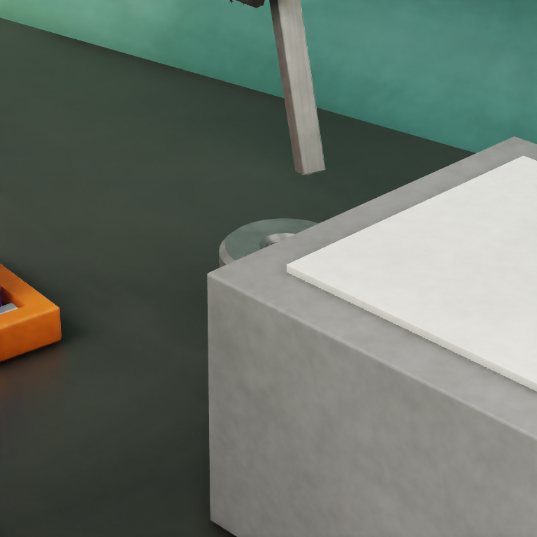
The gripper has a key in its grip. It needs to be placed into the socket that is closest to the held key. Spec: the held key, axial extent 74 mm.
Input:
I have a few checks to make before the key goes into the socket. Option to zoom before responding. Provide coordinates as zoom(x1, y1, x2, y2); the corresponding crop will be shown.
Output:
zoom(190, 50, 440, 300)
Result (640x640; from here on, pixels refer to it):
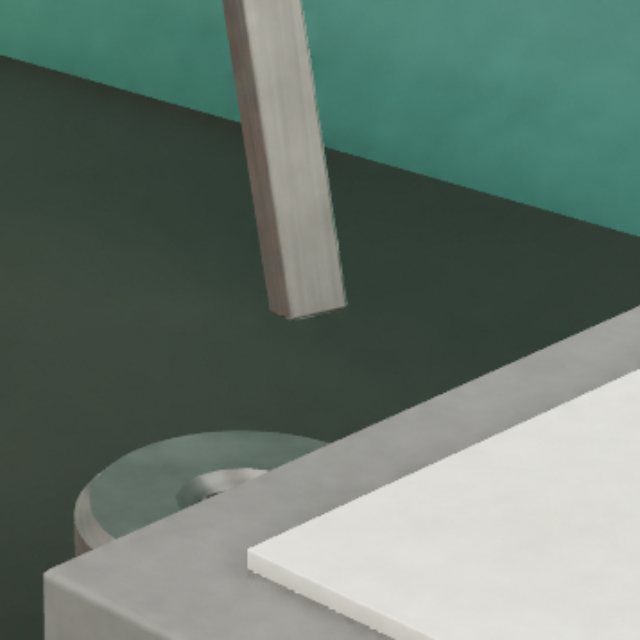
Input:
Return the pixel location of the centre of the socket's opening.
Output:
(244, 499)
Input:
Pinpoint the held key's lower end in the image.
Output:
(308, 311)
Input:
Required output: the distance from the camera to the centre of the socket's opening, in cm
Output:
56.1 cm
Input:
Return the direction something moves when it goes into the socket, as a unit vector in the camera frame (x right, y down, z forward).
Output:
[-0.01, 0.88, 0.47]
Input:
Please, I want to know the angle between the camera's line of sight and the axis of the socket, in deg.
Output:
63
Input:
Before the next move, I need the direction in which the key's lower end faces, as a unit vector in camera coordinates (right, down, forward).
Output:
[0.15, 0.96, 0.25]
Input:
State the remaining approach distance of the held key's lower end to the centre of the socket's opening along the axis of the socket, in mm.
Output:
26.1 mm
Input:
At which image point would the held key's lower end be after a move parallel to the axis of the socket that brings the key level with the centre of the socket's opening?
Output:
(305, 494)
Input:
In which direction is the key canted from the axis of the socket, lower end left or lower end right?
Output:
Right
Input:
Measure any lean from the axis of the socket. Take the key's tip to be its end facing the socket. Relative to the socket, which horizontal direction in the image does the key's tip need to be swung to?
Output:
Left
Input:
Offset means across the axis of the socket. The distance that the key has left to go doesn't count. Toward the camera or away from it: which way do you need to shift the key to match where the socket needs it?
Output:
Toward
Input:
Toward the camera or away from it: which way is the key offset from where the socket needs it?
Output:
Away
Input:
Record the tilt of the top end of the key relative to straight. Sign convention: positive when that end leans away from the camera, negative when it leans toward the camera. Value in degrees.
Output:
13°
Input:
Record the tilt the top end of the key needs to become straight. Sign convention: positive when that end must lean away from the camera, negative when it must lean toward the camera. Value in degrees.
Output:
-13°
